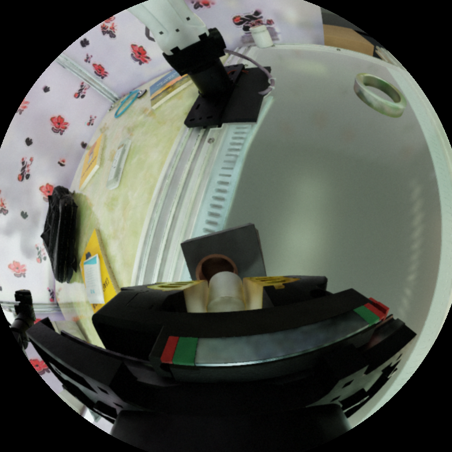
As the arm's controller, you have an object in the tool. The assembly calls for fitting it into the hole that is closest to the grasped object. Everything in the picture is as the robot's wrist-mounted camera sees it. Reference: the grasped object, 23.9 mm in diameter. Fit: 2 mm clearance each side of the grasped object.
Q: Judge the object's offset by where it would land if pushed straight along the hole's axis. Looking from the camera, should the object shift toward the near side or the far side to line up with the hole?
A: Near side

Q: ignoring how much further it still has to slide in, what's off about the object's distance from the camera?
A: it's too far

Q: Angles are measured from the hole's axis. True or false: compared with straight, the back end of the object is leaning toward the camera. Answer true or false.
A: false

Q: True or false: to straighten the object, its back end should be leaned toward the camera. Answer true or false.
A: true

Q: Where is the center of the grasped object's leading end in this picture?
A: (225, 285)

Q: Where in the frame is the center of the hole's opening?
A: (216, 274)

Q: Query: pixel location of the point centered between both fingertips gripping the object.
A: (225, 287)

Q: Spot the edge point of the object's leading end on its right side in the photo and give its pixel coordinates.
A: (242, 285)

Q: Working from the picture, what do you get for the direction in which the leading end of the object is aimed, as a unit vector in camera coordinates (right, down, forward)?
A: [-0.01, -0.29, 0.96]

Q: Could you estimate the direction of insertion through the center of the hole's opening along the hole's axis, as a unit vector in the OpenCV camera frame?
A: [0.00, -0.05, 1.00]

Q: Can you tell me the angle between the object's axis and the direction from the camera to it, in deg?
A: 37°

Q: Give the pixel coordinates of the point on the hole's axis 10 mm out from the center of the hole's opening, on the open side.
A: (215, 279)

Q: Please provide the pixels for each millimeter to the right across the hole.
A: 1.3

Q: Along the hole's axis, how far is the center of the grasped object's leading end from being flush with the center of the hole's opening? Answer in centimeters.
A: 0.9 cm

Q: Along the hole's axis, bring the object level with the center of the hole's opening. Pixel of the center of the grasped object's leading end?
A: (225, 280)

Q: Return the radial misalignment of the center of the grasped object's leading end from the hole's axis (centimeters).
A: 0.9 cm
